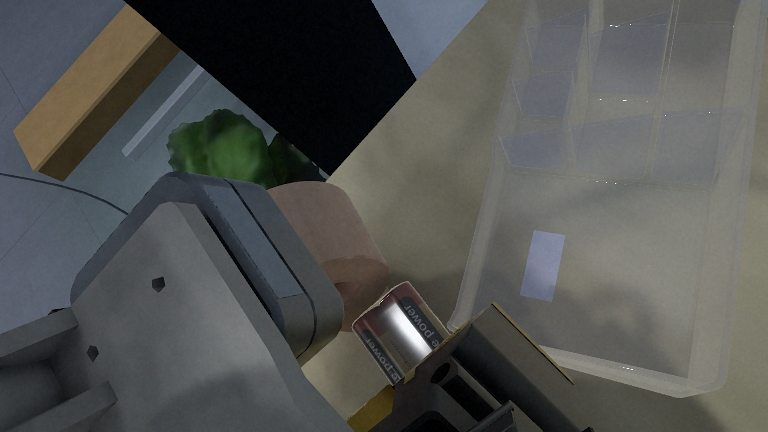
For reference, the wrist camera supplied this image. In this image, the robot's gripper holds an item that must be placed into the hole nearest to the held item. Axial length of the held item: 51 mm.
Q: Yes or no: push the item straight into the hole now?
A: No. Tilt the item's back end 9° left and 11° to the near side, pivoting on its leading end. Move the item 21.1 mm left and 9.4 mm to the near side. Then push it straight in.
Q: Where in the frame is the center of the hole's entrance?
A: (317, 308)
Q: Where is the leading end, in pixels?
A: (377, 301)
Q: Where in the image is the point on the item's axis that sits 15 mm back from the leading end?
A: (401, 333)
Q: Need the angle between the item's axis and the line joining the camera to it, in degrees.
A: 80
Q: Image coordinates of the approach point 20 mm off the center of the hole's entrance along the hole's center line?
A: (339, 357)
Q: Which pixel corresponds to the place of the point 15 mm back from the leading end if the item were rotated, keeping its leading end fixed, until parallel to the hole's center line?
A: (396, 335)
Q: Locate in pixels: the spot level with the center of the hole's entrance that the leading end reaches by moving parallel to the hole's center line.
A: (372, 291)
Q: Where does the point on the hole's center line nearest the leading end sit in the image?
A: (322, 319)
